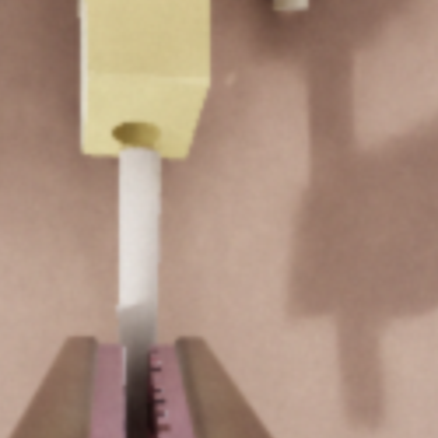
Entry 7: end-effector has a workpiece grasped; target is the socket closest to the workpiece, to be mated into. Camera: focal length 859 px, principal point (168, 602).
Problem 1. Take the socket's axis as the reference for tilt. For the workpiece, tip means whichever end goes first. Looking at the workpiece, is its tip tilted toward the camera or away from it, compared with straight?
toward
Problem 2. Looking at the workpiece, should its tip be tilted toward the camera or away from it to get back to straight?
away
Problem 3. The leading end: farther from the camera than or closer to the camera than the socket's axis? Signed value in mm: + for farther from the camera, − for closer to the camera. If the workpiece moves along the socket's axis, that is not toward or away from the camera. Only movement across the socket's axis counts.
2.8
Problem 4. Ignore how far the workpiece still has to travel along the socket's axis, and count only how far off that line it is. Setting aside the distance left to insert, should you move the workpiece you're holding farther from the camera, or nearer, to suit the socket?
Nearer
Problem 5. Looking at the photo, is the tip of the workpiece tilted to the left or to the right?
To the right.
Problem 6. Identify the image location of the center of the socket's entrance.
(136, 133)
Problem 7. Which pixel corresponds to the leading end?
(139, 153)
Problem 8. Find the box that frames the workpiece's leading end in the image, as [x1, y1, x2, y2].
[119, 148, 160, 157]
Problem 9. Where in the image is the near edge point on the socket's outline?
(136, 121)
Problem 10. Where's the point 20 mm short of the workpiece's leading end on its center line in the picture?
(137, 329)
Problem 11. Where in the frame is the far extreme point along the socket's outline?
(137, 145)
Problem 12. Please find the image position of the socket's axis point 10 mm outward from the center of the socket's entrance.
(138, 222)
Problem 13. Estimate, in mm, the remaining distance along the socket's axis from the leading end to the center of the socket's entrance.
0.9 mm
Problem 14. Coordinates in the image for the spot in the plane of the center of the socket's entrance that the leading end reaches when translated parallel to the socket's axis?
(139, 145)
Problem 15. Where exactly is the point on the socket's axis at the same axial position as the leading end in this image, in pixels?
(137, 141)
